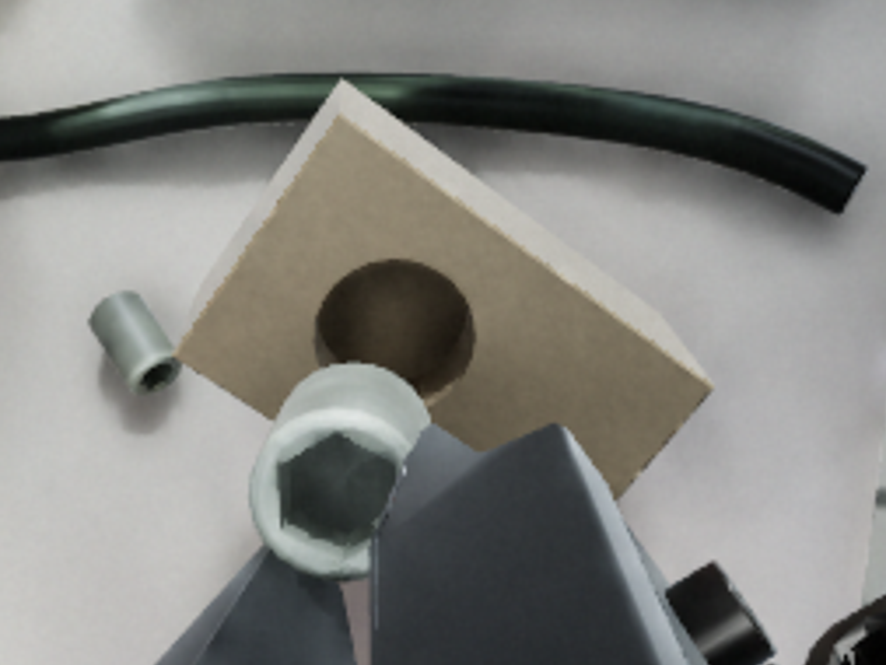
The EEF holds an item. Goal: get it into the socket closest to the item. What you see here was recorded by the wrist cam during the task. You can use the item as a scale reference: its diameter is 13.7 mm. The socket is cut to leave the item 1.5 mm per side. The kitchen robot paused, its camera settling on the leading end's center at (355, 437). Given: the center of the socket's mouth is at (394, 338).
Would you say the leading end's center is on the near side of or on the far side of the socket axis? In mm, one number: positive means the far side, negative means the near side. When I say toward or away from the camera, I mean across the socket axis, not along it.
1.7
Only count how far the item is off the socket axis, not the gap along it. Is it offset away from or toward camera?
Away
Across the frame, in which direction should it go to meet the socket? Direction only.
right
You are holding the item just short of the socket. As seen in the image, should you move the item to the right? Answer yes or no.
Yes
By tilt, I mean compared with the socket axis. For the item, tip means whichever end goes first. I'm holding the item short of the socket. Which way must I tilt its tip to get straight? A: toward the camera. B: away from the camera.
A
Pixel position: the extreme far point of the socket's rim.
(398, 414)
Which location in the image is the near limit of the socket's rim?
(390, 258)
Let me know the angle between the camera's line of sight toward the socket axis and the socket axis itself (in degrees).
18
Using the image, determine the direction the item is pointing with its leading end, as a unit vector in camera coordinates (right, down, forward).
[0.05, -0.29, 0.96]
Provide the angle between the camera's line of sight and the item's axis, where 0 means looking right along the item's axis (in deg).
16
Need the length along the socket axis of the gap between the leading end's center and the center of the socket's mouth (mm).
22.9
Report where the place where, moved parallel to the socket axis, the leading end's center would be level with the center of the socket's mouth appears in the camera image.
(354, 356)
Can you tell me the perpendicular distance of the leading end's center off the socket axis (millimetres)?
4.6
